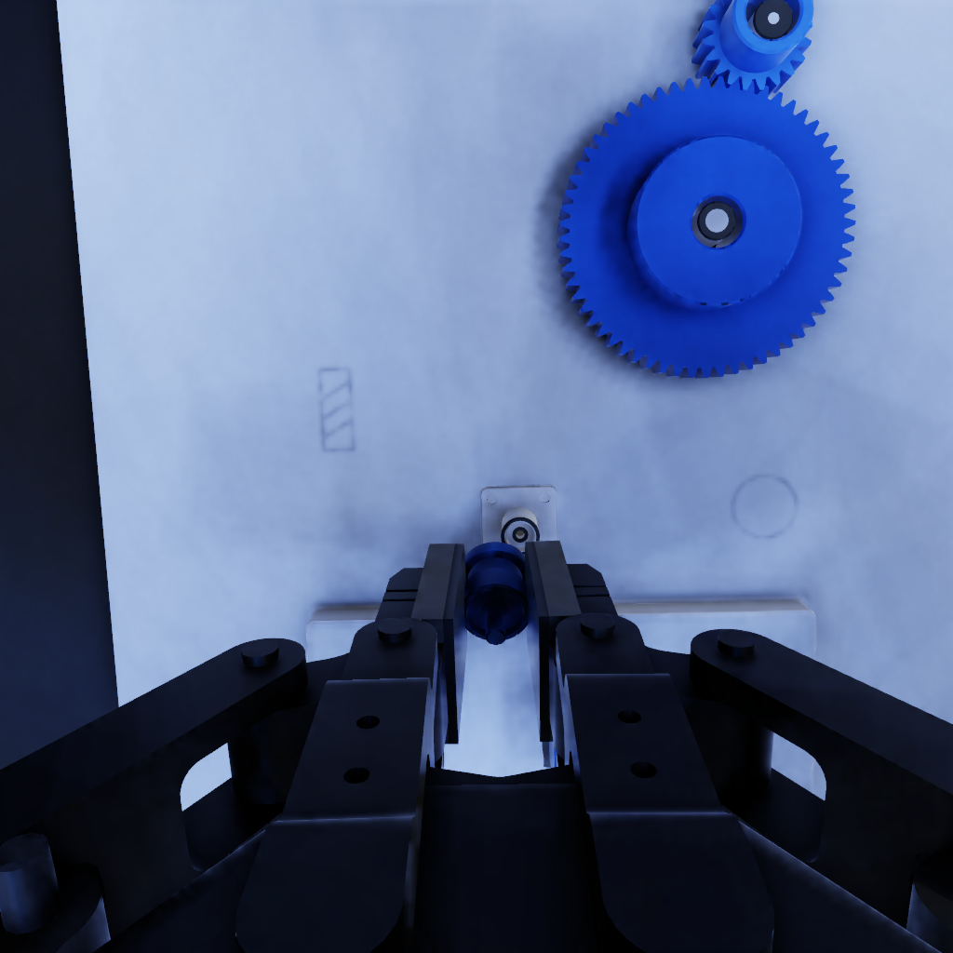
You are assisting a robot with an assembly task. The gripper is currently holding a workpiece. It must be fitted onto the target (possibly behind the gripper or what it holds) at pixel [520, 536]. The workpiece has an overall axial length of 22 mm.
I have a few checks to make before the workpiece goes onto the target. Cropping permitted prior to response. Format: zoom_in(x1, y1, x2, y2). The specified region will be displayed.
zoom_in(410, 490, 580, 660)
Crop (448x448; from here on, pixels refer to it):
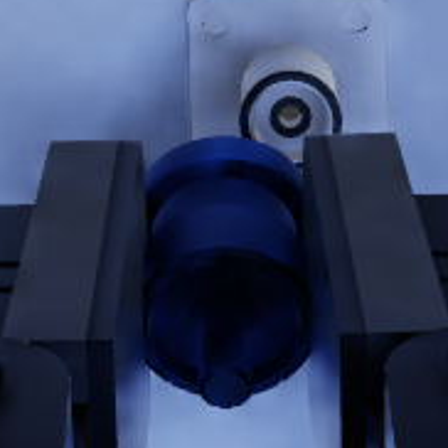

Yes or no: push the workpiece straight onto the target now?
No. Swing the workpiece's back end 20 degrees toward the top of the picture, pivoting on its leading end. Shift the workpiece 5 mm to the right and 6 mm toward the top of the picture. Then push it straight on.

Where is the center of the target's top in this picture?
(291, 122)

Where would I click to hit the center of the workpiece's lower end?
(224, 211)

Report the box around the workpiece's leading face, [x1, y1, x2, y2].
[131, 132, 317, 287]

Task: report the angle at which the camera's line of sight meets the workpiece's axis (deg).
34 degrees

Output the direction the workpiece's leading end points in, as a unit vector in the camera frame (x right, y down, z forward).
[0.02, -0.45, 0.89]

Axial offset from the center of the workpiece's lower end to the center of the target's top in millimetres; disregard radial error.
Can't tell exactly when looking along the axis: about 0 to 19 mm. A side view would settle it.

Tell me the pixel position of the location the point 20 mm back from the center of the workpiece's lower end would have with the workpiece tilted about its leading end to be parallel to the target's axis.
(219, 277)

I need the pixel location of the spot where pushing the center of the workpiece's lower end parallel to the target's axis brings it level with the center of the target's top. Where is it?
(225, 195)

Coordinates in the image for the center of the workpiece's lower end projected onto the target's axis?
(292, 135)
